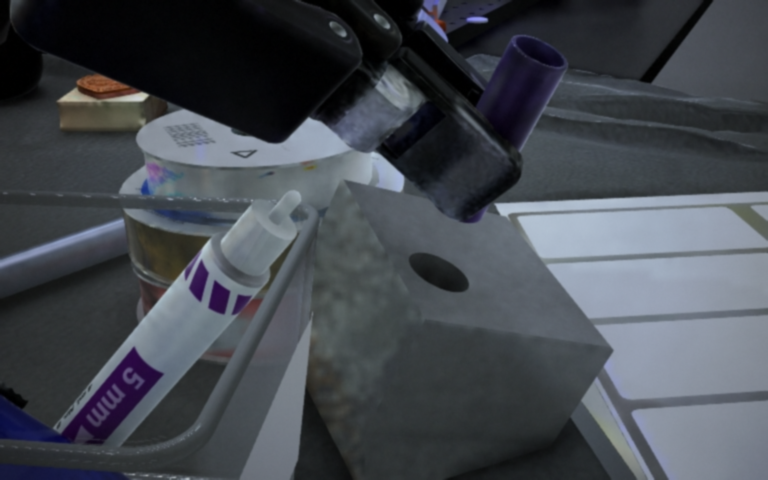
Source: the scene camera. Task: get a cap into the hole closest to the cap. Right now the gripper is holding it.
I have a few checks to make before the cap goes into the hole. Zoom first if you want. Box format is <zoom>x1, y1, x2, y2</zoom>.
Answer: <zoom>330, 0, 680, 350</zoom>
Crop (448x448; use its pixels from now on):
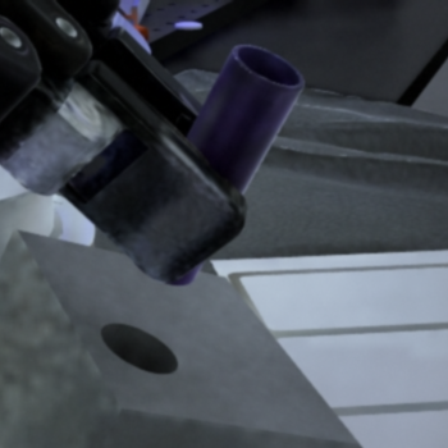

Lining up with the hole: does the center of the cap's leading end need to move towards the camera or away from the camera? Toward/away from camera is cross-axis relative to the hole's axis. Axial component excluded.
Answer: towards

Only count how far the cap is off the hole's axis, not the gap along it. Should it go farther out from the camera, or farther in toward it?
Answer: Farther in toward the camera, 1.2 mm.

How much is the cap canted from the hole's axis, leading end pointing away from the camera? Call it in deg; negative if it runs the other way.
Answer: 10
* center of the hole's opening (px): x=139, y=348
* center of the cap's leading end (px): x=161, y=262
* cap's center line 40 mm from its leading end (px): x=255, y=90
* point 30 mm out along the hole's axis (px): x=206, y=222
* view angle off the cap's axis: 59 degrees
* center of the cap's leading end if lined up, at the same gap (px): x=179, y=273
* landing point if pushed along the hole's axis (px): x=123, y=336
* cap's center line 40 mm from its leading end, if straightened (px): x=257, y=79
